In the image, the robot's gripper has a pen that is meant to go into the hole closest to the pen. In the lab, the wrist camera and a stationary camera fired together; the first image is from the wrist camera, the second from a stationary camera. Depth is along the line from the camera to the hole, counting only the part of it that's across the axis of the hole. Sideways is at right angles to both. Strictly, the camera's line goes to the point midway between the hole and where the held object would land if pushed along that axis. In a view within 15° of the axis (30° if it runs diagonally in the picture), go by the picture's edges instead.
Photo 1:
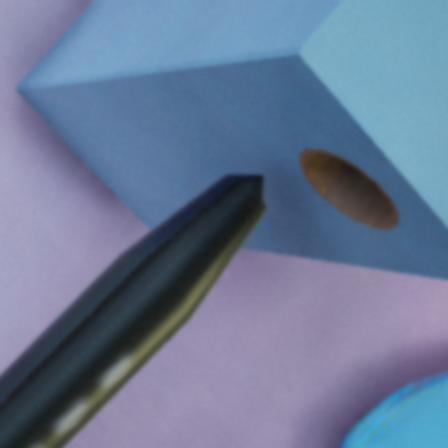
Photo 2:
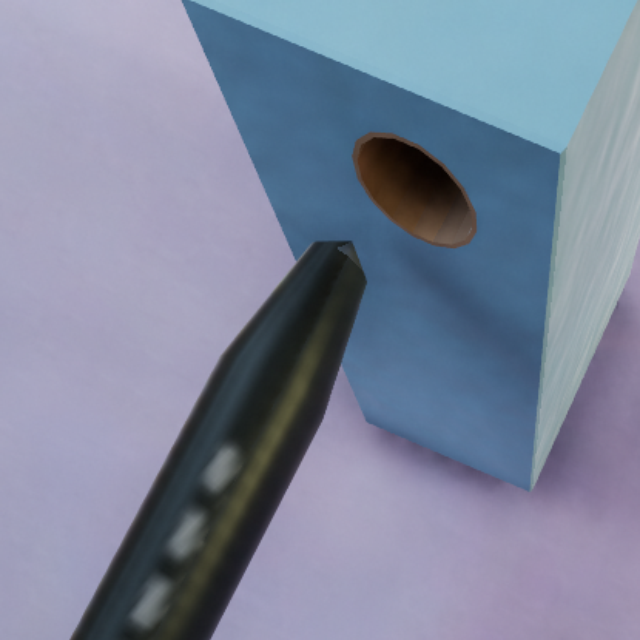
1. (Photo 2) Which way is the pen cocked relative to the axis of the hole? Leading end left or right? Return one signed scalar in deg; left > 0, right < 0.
0

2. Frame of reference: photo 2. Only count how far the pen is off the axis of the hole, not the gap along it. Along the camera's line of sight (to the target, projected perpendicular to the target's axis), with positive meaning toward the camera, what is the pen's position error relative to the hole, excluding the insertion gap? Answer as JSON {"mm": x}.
{"mm": -7}

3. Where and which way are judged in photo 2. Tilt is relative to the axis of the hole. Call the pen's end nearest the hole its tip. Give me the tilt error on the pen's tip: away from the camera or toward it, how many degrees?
Toward the camera, 4°

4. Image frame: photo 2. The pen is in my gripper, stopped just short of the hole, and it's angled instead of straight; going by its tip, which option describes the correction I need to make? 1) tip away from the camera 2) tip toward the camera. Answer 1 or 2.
1
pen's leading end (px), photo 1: (263, 174)
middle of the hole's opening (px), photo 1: (347, 189)
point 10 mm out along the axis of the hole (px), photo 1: (285, 260)
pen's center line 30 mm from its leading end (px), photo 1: (68, 373)
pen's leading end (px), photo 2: (351, 240)
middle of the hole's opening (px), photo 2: (415, 194)
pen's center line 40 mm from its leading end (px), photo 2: (161, 601)
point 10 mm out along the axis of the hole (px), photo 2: (369, 284)
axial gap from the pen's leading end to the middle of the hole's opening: 0.4 cm
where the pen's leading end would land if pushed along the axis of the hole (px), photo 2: (367, 210)
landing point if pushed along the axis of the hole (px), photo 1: (285, 149)

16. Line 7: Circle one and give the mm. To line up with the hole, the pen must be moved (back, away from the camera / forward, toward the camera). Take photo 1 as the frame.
Forward, toward the camera, 3 mm
